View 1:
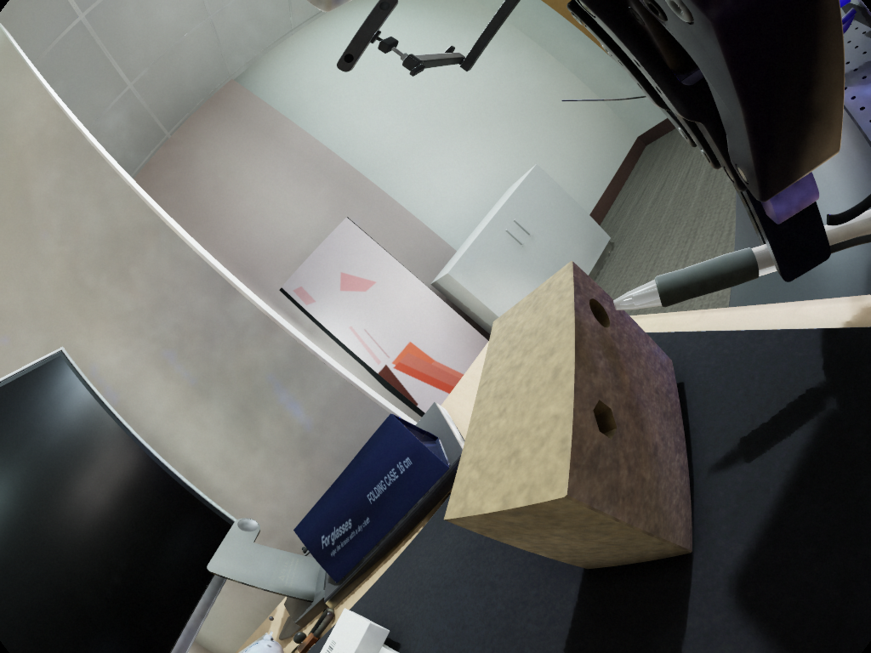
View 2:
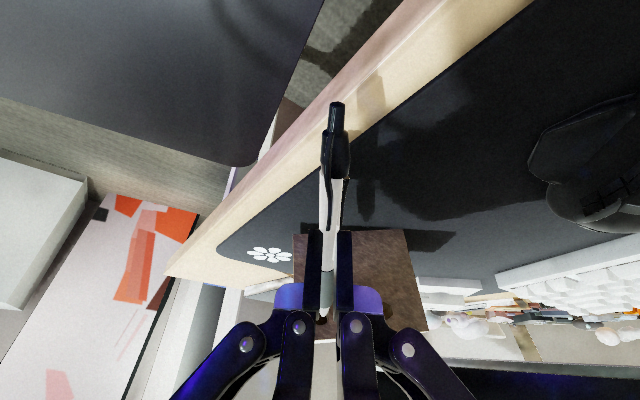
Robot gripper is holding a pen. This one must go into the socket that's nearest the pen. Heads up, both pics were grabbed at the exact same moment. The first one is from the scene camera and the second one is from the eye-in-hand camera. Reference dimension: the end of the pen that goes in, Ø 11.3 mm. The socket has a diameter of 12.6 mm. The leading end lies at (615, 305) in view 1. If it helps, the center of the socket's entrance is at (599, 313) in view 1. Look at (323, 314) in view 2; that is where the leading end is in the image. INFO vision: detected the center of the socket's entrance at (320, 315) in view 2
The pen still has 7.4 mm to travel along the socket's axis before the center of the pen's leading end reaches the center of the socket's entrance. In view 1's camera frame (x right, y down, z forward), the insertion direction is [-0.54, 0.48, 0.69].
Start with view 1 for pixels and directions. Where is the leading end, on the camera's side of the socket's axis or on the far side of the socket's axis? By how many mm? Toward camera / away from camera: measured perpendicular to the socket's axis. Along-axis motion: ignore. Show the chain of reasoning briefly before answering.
Leading end at (615, 305), socket at (599, 313)
Gap along the axis ≈ 7.4 mm
Pushed straight in, it lands at (599, 315)
Its miss has a component of 1.5 px towards the camera
Scale that way ≈ 0.99 px/mm
Offset = 1.5 / 0.99 = 1.5 mm
Final answer: Camera's side, 1.5 mm

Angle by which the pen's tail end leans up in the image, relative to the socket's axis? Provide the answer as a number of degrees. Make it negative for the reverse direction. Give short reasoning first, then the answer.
Leading end at (615, 305)
50 mm back along its center line: (741, 267)
If it were straight, that would be at (726, 225)
The difference has a component of 43.9 px down in the image
At about 3.02 px/mm, that's 43.9 / 3.02 = 14.5 mm
Its tail end leans asin(14.5 / 50) = 17° that way, so its leading end points up in the image
Final answer: -17

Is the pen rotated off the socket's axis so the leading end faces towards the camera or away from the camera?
Towards
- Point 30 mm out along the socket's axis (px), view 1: (663, 269)
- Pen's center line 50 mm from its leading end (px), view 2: (326, 270)
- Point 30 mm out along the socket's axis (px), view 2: (322, 308)
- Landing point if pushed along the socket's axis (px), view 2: (322, 315)

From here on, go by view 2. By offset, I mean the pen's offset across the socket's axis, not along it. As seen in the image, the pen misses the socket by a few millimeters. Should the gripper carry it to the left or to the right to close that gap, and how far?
To the left, 1.6 mm

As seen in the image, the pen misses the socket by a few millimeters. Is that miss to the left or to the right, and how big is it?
To the right, 1.6 mm
